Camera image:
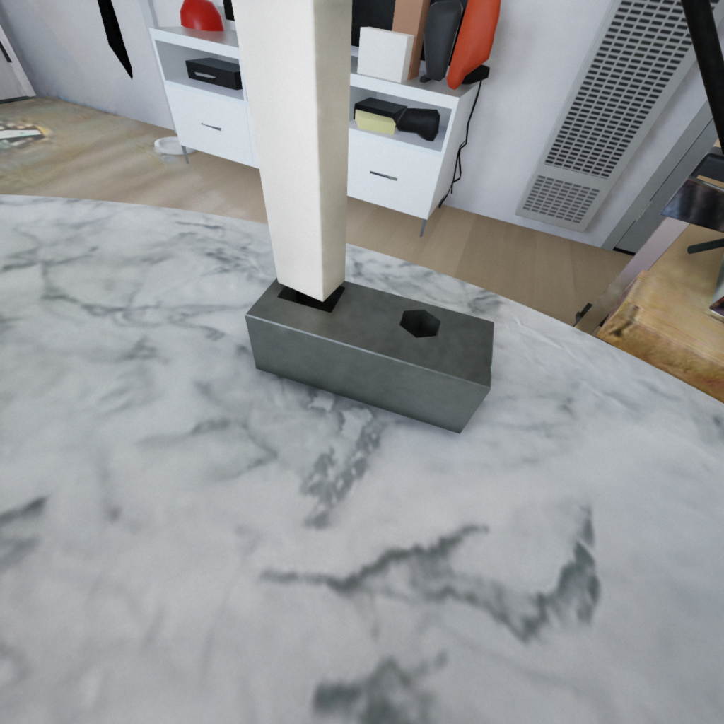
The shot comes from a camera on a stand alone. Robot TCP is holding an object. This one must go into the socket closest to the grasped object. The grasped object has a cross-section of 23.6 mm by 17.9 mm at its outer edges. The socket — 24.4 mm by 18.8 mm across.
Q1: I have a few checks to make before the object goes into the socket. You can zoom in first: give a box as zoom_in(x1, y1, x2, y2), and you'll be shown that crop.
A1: zoom_in(160, 40, 490, 370)
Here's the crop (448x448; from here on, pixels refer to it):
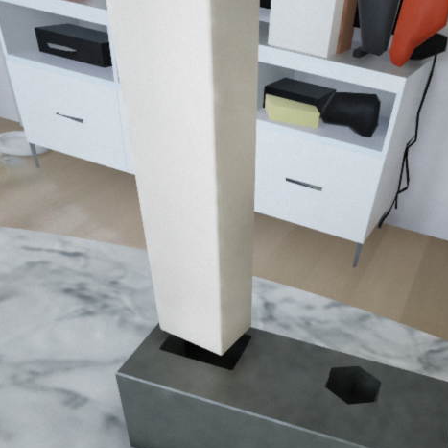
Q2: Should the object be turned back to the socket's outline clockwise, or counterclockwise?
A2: counterclockwise
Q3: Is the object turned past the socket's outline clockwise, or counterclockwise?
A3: clockwise
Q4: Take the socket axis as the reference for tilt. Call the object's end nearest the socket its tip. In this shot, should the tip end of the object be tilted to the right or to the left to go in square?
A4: It should be tilted to the left.
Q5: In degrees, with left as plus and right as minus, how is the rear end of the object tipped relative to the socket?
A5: +3°
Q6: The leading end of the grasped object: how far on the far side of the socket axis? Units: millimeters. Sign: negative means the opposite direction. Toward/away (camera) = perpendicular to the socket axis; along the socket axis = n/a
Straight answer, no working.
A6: 4
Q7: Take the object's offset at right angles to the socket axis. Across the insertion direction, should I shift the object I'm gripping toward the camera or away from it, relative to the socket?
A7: I should shift it toward the camera.
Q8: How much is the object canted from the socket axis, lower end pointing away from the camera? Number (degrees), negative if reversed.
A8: 2
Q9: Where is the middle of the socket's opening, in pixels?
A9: [207, 342]
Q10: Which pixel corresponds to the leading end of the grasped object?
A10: [206, 328]
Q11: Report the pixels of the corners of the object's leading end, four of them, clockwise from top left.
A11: [159, 329], [192, 302], [252, 326], [221, 357]
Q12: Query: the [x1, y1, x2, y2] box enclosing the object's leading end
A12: [159, 302, 252, 357]
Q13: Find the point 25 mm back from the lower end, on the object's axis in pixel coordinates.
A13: [201, 254]
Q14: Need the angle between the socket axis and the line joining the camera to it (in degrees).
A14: 52
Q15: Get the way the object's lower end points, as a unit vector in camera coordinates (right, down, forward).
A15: [-0.06, 0.63, 0.78]
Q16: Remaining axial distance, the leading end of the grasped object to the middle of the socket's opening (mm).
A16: 3 mm
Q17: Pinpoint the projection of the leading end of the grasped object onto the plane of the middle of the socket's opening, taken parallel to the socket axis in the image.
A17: [206, 334]
